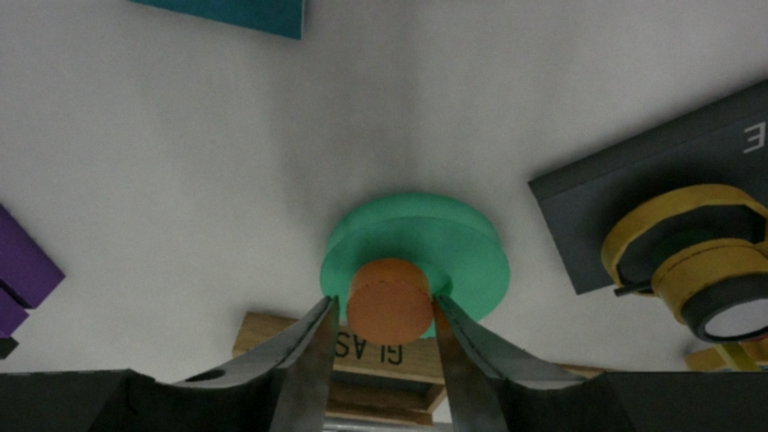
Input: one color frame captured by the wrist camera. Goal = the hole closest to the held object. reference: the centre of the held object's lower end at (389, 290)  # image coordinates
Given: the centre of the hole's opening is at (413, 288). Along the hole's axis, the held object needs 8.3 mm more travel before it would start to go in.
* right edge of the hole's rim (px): (452, 288)
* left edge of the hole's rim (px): (374, 289)
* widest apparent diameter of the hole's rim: 78 px
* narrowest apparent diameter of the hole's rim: 49 px
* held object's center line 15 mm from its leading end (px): (389, 315)
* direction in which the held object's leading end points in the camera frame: [0.01, -0.48, 0.88]
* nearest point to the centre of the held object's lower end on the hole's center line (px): (414, 302)
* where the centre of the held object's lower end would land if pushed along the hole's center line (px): (390, 276)

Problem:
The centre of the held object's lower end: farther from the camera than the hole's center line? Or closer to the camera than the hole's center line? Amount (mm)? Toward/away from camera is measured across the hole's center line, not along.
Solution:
closer, 9 mm

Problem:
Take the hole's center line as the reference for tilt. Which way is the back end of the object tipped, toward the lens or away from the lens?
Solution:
Toward the lens

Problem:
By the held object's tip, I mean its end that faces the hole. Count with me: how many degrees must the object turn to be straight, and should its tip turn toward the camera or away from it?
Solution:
11 degrees, toward the camera.
